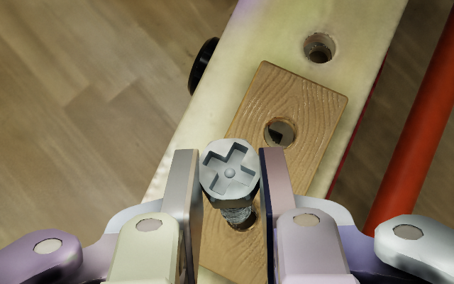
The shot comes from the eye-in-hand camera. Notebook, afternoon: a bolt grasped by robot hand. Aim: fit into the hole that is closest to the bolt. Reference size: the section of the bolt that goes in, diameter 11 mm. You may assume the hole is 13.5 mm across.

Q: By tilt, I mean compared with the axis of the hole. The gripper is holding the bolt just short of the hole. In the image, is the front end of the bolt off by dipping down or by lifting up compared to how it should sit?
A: down

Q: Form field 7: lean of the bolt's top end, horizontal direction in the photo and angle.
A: Left, 2°

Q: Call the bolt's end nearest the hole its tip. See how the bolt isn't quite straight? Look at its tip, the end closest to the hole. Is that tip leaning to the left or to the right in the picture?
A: Right

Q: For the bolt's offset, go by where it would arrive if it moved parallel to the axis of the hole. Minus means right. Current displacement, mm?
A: 2 mm

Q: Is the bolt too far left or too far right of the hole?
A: left

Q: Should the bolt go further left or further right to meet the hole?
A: right
